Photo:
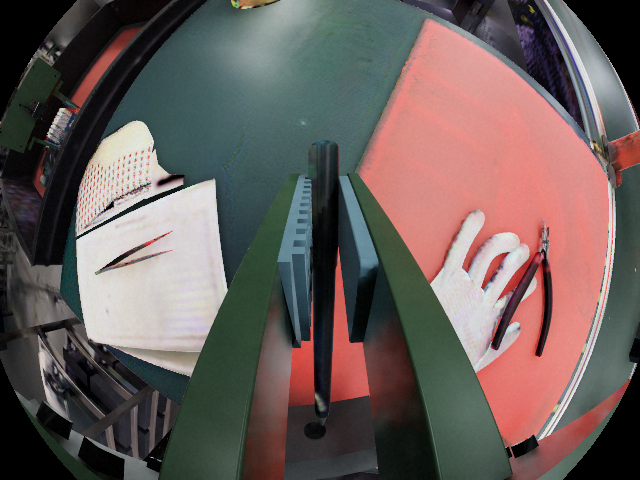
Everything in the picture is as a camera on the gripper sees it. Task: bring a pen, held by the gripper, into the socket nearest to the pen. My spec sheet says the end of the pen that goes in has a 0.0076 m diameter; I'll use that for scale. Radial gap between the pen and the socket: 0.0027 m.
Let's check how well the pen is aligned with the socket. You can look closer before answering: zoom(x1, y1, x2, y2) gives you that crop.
zoom(260, 370, 360, 470)
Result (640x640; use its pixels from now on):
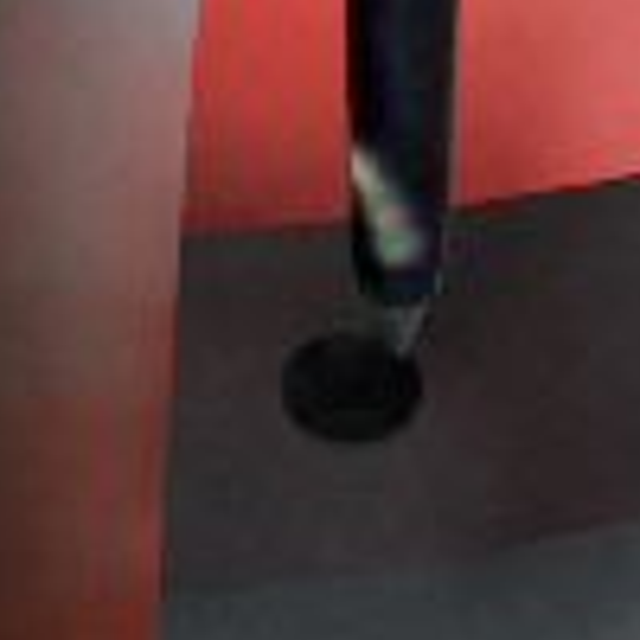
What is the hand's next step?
Shift the pen 4.2 mm left and 2.6 mm toward the camera. Then slide it straight in.
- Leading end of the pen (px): (397, 351)
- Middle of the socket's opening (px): (350, 387)
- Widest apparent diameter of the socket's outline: 145 px
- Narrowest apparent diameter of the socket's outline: 112 px
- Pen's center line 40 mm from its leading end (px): (401, 92)
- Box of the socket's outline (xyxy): [278, 332, 422, 444]
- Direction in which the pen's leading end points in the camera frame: [0.00, 0.97, 0.26]
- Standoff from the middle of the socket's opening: 2.7 mm
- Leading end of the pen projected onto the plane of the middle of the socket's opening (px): (397, 364)
